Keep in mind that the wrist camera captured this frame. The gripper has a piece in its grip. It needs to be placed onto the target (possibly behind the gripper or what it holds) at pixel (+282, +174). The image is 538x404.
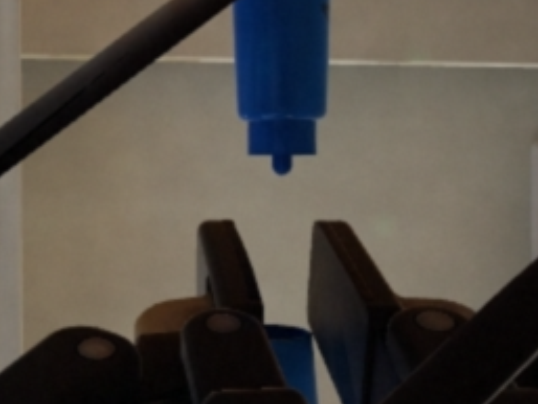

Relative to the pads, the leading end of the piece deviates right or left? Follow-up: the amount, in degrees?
Unclear from this view: probably between 7.0° left and 33.0° right. I'd look again from closer, or from another side.

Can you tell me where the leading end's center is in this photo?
[272, 331]

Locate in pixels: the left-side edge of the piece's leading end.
[233, 330]

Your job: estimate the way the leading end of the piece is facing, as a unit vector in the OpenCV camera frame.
[-0.01, -1.00, 0.00]

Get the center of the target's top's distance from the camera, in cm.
16.4 cm

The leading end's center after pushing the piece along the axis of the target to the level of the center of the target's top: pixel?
[271, 173]
